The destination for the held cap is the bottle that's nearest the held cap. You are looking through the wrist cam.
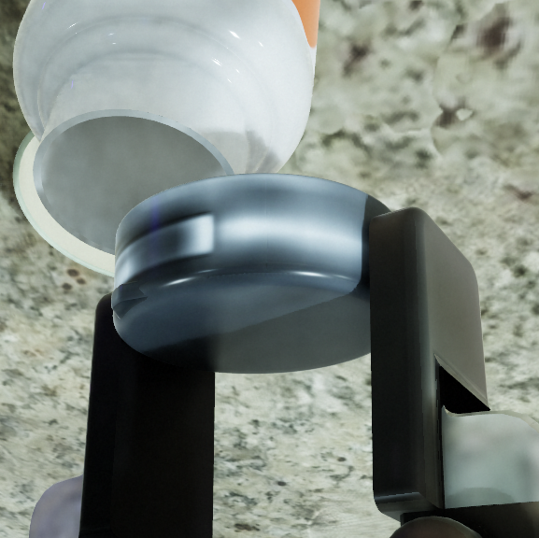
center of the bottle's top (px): [136, 191]
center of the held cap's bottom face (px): [258, 240]
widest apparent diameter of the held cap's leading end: 284 px
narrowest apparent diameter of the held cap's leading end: 122 px
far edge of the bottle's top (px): [128, 259]
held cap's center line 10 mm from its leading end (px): [259, 305]
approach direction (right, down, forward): [0.10, -0.75, 0.65]
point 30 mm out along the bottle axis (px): [95, 352]
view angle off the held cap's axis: 65°
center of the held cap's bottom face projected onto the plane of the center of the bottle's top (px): [263, 196]
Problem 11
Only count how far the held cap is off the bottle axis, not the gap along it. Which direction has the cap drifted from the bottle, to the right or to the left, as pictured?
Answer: It has drifted to the right.
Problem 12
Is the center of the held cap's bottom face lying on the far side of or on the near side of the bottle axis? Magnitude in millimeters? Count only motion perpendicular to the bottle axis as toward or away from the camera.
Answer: near side, 4.2 mm
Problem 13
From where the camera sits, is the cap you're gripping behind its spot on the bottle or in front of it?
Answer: In front
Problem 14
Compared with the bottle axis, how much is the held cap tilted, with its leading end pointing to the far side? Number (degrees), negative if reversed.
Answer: -16
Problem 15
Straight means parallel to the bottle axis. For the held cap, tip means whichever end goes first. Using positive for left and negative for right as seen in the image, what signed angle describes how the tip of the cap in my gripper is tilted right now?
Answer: 9°
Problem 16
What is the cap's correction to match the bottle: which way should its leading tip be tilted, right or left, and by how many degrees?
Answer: Right, 9 degrees
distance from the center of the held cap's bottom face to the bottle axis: 19.3 mm
